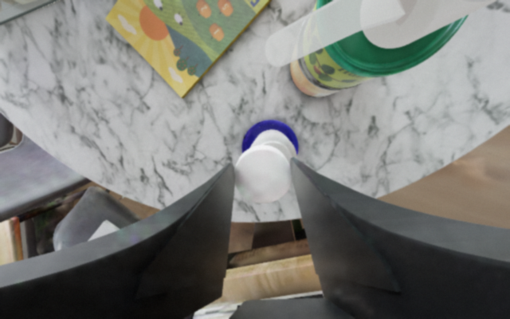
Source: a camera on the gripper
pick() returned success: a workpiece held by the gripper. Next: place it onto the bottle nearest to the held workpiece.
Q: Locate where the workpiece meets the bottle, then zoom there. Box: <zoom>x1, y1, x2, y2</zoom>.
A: <zoom>200, 120, 300, 220</zoom>
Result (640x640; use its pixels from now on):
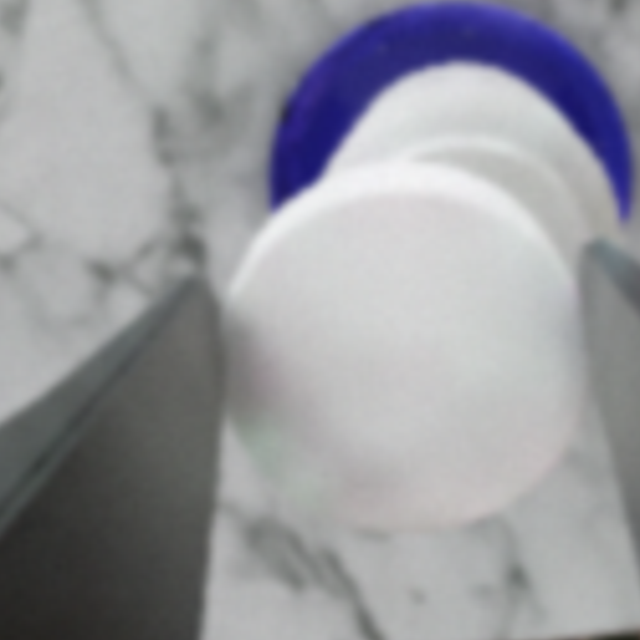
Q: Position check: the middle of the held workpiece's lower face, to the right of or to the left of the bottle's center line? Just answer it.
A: Left
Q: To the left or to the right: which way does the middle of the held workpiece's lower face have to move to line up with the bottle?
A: Right
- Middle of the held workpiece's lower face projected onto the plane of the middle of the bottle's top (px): (407, 294)
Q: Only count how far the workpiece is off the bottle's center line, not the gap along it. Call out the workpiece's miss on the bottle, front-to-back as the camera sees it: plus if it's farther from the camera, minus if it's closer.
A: +3 mm
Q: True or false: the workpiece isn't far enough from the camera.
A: False
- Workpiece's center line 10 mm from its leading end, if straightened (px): (399, 353)
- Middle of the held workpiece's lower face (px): (403, 328)
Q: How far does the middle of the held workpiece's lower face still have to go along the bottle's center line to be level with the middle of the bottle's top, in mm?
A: Hard to tell from this far: about 11 to 27 mm. A closer look would settle it.
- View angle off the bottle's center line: 16 degrees
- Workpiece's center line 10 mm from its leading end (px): (404, 357)
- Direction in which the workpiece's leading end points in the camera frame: [0.02, -0.31, 0.95]
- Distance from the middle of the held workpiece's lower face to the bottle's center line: 9 mm
